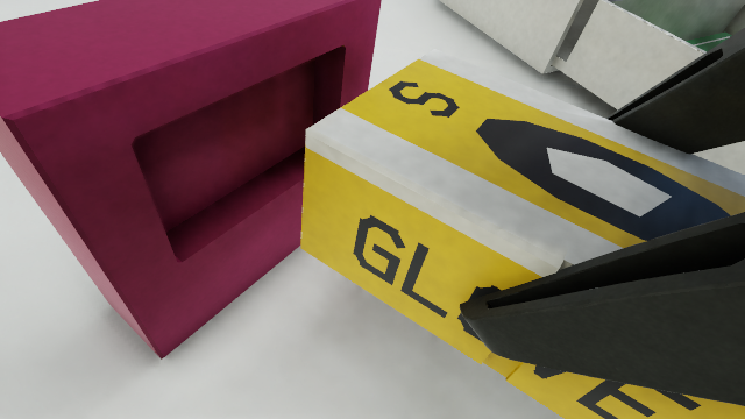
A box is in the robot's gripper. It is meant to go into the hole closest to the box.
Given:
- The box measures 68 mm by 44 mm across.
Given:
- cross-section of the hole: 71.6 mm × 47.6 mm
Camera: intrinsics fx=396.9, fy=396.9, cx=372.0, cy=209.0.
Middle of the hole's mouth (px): [264, 151]
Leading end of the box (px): [369, 142]
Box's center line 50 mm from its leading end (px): [514, 217]
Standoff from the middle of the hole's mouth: 22.2 mm
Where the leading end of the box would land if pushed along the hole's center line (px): [318, 111]

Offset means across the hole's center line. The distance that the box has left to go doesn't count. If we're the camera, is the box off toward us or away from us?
away from us

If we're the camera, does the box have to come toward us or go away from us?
toward us

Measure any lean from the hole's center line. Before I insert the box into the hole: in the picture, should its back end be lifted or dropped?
Dropped

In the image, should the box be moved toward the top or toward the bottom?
Bottom

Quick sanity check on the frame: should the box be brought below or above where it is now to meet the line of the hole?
Below

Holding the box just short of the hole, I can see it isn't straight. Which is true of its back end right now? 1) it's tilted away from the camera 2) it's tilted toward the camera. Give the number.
1

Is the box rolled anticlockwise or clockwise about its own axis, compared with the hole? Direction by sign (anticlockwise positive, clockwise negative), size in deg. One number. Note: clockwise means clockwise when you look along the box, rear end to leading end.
-3

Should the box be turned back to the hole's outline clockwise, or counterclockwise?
counterclockwise
